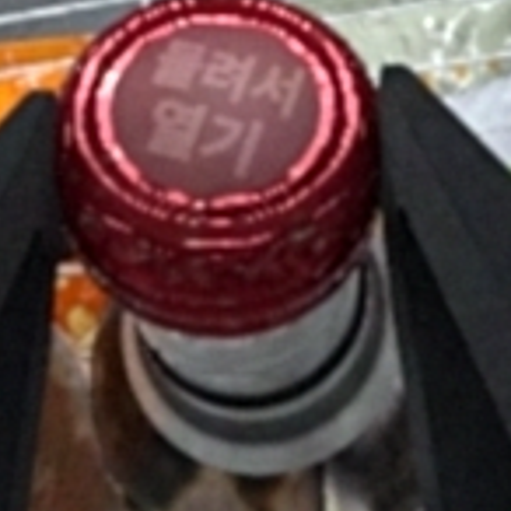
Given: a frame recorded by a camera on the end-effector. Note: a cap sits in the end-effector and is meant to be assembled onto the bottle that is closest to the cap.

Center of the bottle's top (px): x=229, y=230
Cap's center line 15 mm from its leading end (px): x=215, y=108
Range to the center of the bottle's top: 14.9 cm
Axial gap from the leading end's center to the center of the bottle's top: 22 mm
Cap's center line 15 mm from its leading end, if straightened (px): x=195, y=118
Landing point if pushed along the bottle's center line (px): x=249, y=264
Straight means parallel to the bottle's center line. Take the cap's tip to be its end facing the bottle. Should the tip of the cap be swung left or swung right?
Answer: It should be swung right.
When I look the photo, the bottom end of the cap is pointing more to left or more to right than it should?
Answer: left
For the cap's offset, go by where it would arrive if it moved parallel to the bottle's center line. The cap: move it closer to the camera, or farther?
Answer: Farther
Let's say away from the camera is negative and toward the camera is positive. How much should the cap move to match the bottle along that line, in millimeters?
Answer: -6 mm
